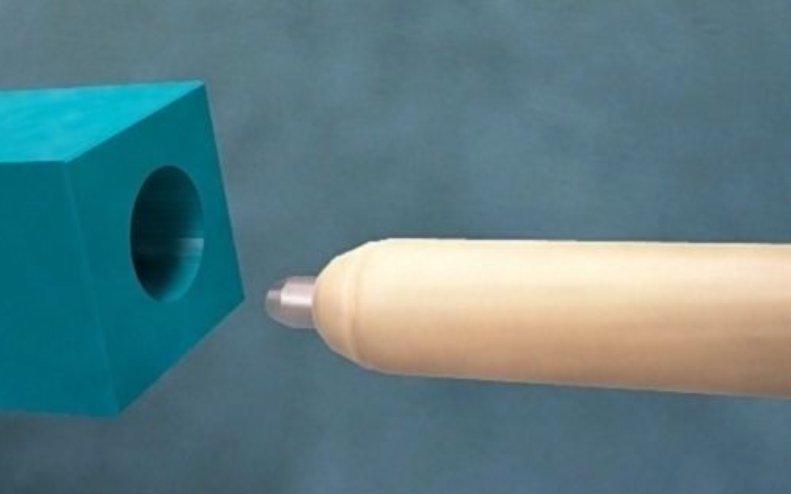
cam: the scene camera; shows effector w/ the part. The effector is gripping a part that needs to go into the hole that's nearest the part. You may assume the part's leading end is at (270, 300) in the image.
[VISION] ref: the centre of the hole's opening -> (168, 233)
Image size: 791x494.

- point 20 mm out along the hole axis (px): (338, 233)
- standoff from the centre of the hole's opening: 12.4 mm
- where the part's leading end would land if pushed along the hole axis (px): (166, 298)
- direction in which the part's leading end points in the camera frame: [-0.90, 0.06, 0.44]
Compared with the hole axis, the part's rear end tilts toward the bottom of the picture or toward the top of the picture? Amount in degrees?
down, 1 degree
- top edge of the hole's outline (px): (171, 165)
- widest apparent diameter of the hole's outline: 137 px
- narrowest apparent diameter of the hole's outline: 74 px
